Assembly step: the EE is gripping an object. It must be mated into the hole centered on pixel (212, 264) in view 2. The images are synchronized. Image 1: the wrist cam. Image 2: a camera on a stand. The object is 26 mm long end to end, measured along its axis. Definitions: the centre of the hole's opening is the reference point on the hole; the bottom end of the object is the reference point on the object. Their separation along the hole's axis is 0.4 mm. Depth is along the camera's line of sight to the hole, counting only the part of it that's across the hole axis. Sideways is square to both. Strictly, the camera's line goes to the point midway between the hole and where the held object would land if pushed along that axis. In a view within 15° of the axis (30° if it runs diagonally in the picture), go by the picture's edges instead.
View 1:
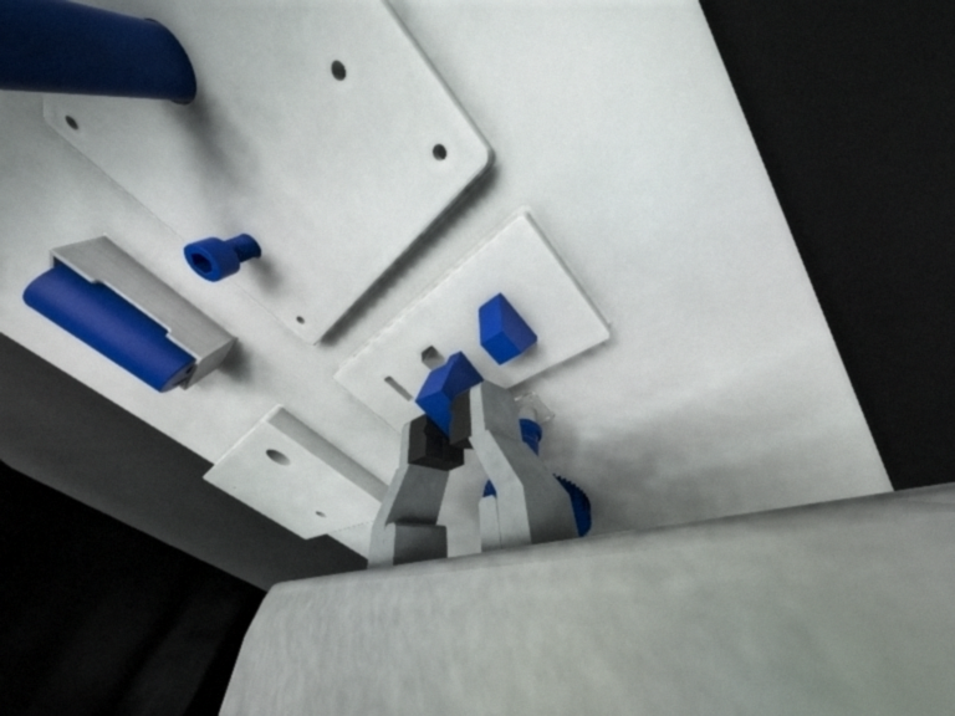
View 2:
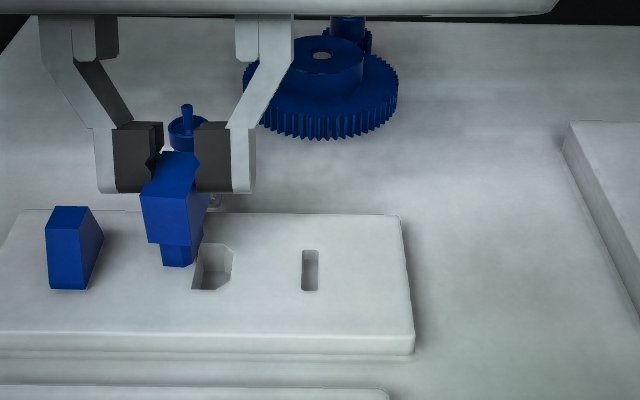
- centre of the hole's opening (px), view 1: (440, 366)
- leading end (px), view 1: (465, 369)
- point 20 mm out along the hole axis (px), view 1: (422, 400)
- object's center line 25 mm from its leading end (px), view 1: (447, 414)
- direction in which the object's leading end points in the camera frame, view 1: [0.21, -0.59, 0.78]
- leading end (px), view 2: (184, 247)
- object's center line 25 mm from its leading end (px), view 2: (174, 177)
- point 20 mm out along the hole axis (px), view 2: (206, 209)
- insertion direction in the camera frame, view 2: [-0.02, 0.79, 0.62]
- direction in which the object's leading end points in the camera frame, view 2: [0.00, 0.79, 0.61]
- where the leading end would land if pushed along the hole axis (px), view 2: (185, 248)
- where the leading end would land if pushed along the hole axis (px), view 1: (465, 368)
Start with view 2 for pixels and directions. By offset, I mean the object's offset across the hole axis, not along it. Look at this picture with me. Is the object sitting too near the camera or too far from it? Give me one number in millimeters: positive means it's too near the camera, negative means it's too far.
-8.3 mm
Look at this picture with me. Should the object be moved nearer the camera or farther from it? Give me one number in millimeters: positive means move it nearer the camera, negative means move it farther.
+8.3 mm
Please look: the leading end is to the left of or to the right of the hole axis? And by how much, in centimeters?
left, 0.71 cm
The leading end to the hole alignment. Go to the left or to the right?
right
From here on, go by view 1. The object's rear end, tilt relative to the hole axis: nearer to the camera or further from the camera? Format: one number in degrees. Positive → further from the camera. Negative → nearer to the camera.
-1
